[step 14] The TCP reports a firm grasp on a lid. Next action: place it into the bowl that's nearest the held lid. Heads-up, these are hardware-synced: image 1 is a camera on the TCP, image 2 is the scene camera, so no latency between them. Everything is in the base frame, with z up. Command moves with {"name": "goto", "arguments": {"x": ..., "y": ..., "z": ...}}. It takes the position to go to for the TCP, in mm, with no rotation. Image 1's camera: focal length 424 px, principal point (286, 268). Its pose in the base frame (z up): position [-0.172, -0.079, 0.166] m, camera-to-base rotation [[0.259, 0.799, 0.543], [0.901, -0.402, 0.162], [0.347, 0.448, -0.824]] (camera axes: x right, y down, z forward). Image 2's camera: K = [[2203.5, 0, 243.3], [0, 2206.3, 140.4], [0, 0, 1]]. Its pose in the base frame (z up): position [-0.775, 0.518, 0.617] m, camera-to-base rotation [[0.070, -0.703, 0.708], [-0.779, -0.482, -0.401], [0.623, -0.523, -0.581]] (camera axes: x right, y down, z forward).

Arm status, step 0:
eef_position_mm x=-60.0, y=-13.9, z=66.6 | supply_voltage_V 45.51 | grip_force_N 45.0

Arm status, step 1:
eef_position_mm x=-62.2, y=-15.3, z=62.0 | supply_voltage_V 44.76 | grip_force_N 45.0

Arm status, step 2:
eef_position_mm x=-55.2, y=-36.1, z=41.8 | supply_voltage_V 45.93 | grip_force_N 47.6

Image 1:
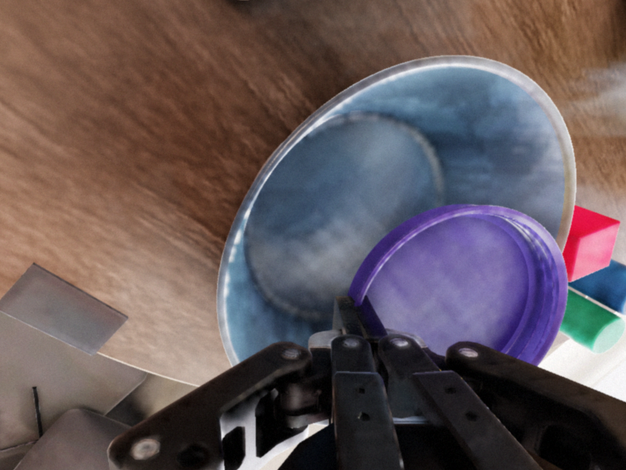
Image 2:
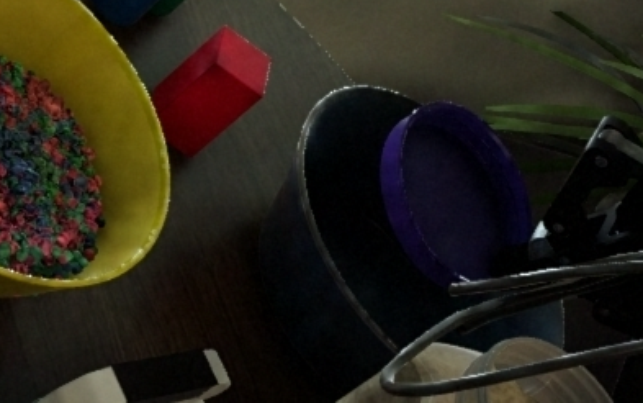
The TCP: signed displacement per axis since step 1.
x=7.0, y=-20.8, z=-20.2
